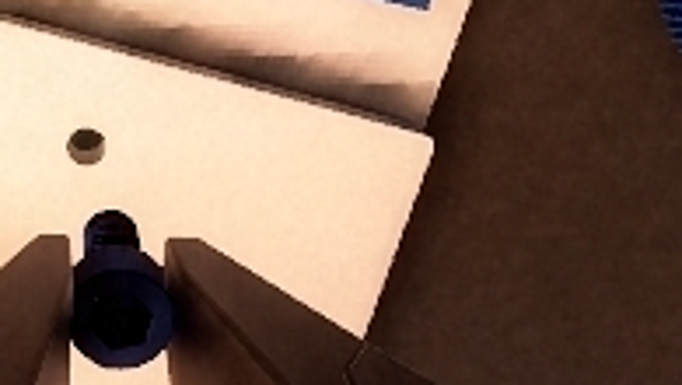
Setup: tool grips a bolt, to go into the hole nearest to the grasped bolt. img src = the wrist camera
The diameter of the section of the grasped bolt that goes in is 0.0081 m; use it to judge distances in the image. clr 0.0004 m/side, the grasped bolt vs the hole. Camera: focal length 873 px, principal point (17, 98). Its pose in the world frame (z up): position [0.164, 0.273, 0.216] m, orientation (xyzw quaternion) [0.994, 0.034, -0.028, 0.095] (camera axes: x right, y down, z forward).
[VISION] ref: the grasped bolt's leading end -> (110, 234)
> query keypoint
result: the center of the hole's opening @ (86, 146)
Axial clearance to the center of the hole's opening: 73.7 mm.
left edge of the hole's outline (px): (67, 146)
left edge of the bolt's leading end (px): (82, 234)
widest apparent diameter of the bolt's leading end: 56 px
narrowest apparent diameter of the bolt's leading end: 52 px
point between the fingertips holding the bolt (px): (108, 276)
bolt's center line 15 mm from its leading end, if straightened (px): (115, 274)
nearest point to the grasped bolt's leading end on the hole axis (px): (94, 268)
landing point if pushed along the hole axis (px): (96, 124)

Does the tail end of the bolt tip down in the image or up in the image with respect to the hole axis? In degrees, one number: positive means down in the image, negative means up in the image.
0

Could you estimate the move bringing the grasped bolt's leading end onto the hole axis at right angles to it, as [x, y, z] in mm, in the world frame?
[-1.9, -5.4, 0.0]

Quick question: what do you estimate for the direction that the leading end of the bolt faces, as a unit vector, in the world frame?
[0.00, 0.01, -1.00]

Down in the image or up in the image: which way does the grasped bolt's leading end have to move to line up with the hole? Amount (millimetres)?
5.2 mm down

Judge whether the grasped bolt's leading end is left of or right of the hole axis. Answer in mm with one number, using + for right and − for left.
2.2

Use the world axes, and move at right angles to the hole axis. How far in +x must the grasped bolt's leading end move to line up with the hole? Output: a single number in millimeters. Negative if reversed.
-1.9
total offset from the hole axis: 5.7 mm
